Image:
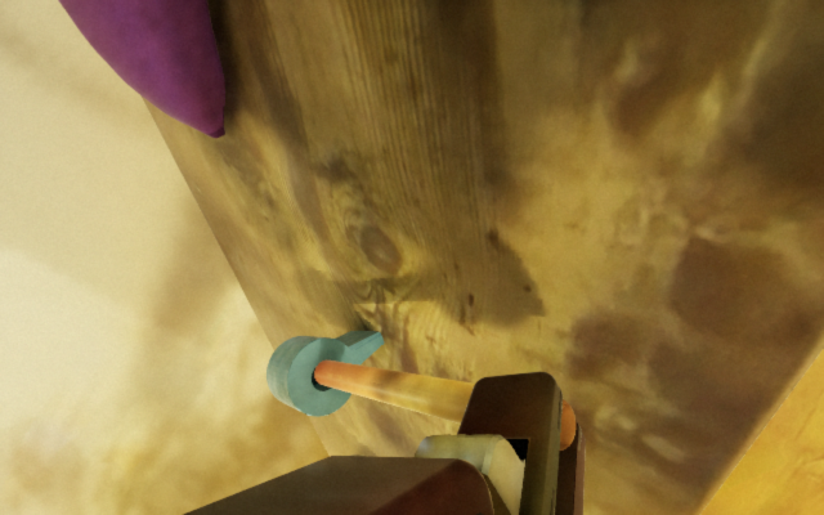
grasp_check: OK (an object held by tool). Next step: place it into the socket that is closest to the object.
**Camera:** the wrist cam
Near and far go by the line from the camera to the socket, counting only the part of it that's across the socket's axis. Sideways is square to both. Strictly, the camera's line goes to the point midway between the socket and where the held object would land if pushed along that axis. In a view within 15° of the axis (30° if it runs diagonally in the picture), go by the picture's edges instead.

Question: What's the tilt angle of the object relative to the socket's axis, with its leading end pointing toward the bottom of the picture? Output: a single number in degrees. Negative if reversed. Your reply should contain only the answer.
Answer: +1
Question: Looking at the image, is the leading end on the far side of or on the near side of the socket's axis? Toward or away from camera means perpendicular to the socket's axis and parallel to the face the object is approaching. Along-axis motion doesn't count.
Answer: near side
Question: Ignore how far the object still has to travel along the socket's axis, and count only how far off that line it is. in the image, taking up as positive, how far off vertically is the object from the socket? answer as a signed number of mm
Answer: +1.9 mm
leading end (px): [323, 371]
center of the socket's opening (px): [324, 376]
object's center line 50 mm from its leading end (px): [380, 384]
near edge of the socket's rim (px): [312, 373]
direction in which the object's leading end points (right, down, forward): [-0.63, 0.14, 0.76]
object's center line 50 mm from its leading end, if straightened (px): [377, 386]
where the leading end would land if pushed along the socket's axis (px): [323, 371]
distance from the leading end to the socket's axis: 2.4 mm
